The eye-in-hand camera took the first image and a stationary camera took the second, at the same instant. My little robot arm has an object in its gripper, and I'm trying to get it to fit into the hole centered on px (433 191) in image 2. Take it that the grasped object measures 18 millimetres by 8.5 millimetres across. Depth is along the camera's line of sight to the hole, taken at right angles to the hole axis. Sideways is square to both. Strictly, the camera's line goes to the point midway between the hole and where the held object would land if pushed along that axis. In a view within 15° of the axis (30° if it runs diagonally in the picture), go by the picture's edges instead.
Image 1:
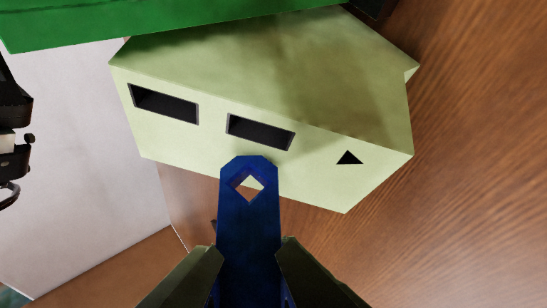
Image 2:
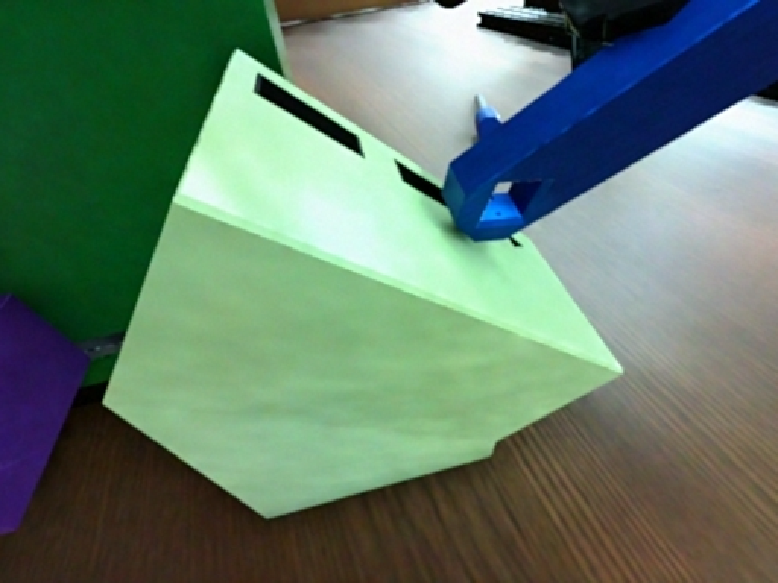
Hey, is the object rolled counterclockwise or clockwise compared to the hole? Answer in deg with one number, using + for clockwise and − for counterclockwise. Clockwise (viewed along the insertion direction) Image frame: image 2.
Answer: -10
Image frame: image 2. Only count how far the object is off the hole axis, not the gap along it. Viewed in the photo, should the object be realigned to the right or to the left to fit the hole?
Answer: Left
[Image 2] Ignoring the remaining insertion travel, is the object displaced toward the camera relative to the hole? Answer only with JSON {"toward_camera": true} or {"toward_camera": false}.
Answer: {"toward_camera": true}
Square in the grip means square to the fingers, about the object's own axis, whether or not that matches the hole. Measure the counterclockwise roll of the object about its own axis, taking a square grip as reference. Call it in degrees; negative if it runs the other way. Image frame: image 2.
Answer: +2
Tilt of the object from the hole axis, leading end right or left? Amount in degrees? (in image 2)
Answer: left, 14°
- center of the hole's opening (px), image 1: [259, 133]
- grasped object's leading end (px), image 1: [249, 160]
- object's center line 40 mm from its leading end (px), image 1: [249, 295]
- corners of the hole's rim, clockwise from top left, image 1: [230, 114], [292, 132], [285, 150], [227, 133]
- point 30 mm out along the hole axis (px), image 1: [230, 228]
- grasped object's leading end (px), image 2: [457, 218]
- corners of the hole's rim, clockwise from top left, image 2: [395, 159], [456, 198], [469, 220], [404, 182]
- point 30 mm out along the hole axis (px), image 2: [546, 57]
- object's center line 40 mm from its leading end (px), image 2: [700, 58]
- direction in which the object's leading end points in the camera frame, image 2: [-0.77, 0.47, 0.42]
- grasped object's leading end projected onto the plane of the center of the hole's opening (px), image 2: [449, 226]
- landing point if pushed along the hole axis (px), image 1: [251, 155]
